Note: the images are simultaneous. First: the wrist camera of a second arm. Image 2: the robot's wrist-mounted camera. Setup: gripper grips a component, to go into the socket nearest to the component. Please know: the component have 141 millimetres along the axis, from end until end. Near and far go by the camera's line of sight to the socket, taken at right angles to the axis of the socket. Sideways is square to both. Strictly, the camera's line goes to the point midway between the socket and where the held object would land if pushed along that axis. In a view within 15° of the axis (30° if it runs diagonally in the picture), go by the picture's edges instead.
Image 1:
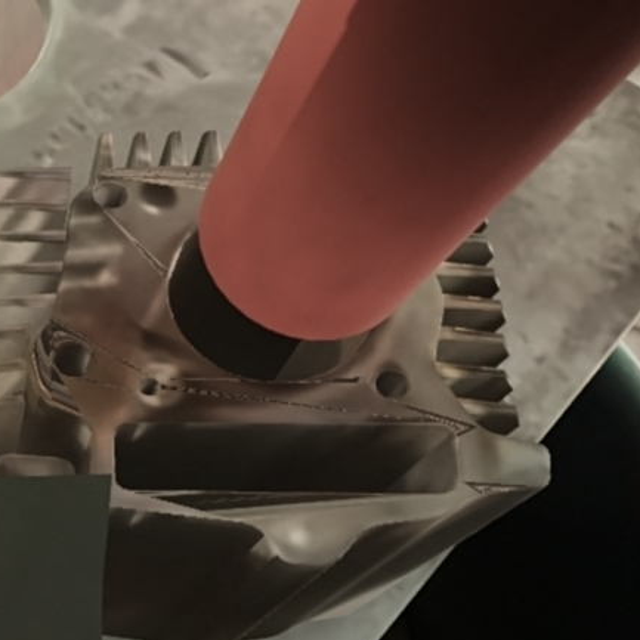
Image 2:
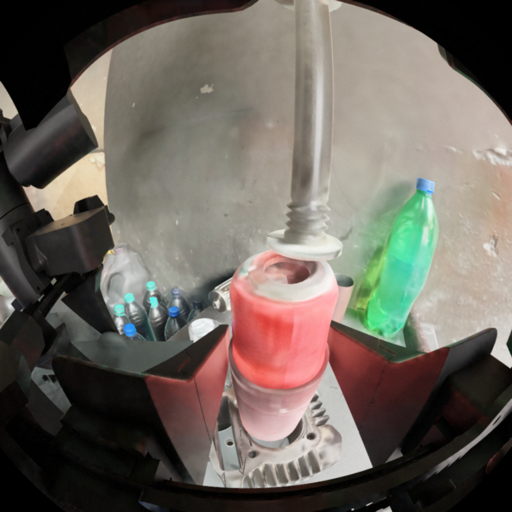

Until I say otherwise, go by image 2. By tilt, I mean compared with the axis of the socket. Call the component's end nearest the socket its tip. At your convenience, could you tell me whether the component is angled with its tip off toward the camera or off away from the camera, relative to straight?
Away

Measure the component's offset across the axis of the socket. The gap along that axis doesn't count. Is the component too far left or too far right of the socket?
left
